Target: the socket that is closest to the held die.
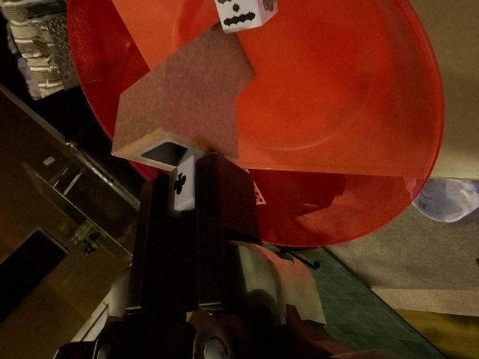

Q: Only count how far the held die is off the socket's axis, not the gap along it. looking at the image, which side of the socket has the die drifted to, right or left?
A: right

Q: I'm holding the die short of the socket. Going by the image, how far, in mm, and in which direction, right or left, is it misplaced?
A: 9.5 mm, right

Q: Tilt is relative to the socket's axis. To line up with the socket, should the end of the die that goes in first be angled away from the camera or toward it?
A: toward

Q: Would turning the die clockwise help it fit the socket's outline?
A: Yes.
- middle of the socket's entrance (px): [172, 155]
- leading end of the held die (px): [199, 169]
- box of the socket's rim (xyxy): [137, 141, 207, 166]
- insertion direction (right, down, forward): [0.00, -0.90, 0.44]
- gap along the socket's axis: 4.9 mm
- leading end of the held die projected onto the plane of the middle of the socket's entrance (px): [199, 156]
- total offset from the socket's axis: 9.5 mm
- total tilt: 12°
